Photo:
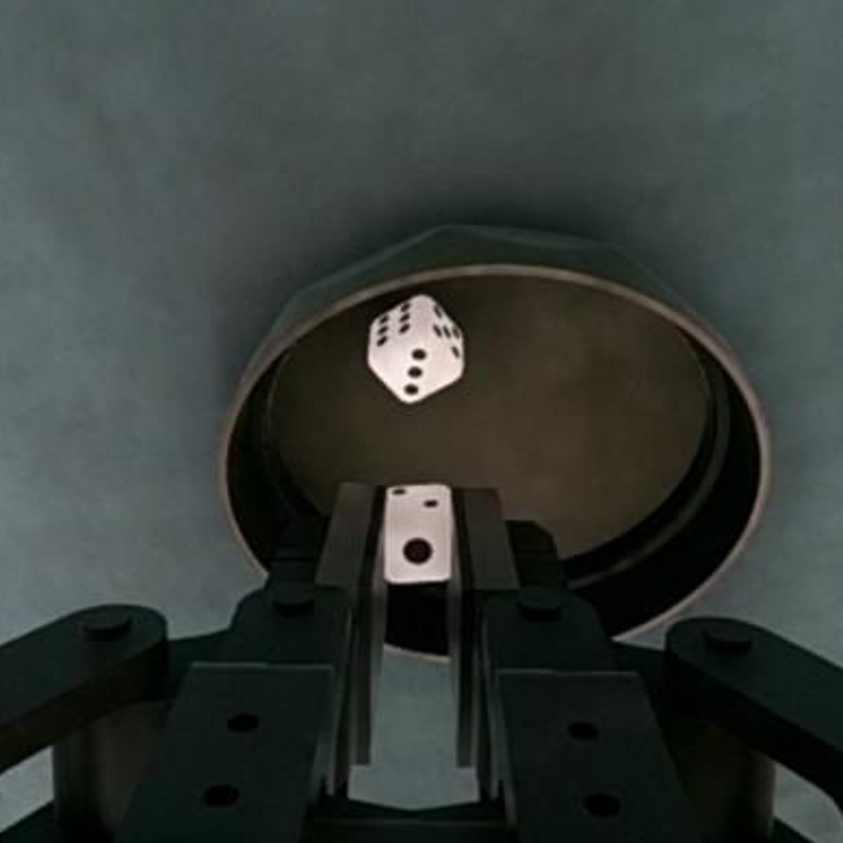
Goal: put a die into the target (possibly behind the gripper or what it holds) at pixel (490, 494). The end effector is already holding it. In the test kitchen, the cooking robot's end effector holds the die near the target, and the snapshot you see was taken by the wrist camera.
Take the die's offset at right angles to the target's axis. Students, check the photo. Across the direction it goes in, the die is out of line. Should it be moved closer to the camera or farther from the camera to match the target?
Closer
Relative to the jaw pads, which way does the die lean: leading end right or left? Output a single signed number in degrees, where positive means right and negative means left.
0
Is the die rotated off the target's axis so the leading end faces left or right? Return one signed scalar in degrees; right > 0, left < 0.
-1
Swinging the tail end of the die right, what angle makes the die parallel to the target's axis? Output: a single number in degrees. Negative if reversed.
-1
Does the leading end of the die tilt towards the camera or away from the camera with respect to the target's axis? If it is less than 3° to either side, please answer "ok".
Away
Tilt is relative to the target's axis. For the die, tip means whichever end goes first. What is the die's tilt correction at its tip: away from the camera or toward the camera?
The tip needs 20° toward the camera.
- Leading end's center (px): (418,515)
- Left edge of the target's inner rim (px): (226,495)
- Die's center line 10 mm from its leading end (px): (417,547)
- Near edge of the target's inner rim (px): (494,273)
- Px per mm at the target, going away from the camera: 4.7
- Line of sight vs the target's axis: 45°
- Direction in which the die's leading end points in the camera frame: [0.01, -0.25, 0.97]
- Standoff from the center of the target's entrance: 3.4 mm
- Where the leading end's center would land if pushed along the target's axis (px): (419,498)
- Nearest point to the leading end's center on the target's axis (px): (491,511)
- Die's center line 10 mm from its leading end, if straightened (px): (417,567)
